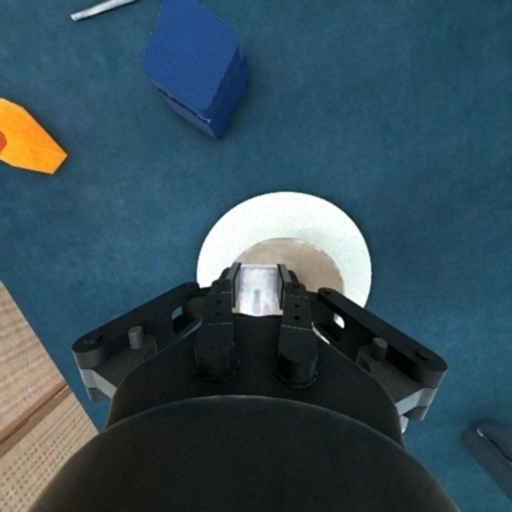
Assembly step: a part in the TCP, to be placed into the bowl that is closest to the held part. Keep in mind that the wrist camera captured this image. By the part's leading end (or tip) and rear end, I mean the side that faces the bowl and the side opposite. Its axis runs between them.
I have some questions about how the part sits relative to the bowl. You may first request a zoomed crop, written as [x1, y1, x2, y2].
[130, 160, 390, 420]
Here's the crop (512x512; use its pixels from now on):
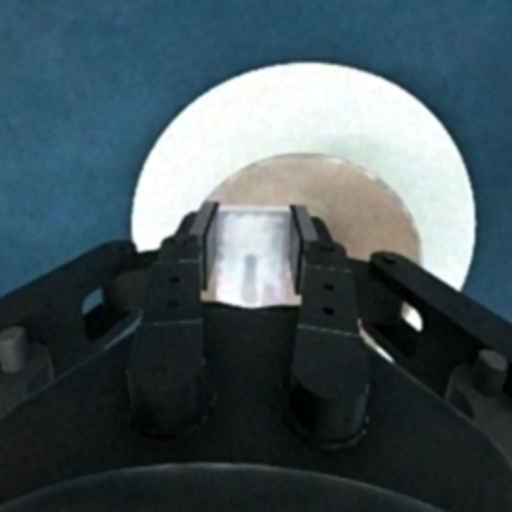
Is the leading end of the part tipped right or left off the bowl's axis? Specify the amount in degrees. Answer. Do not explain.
left, 1.1°
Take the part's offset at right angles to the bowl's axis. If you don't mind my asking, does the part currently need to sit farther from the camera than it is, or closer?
farther
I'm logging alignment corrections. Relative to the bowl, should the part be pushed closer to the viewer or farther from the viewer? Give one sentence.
It should be pushed farther from the viewer.
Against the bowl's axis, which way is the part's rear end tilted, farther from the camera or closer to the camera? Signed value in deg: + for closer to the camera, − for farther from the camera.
+4.6
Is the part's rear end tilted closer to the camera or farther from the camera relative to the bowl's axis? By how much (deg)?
closer, 4.6°
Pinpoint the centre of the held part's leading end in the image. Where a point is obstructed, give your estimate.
[251, 265]
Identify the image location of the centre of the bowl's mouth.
[300, 273]
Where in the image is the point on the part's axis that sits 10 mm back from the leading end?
[251, 274]
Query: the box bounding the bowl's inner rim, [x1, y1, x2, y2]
[185, 158, 418, 371]
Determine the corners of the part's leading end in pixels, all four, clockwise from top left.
[219, 203], [288, 206], [282, 325], [217, 321]
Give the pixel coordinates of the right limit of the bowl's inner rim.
[419, 265]
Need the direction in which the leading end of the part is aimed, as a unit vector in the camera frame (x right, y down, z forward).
[0.03, -0.15, 0.99]
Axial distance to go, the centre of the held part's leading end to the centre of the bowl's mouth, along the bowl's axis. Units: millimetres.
11.6 mm
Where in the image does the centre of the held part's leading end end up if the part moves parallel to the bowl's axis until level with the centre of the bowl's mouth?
[252, 255]
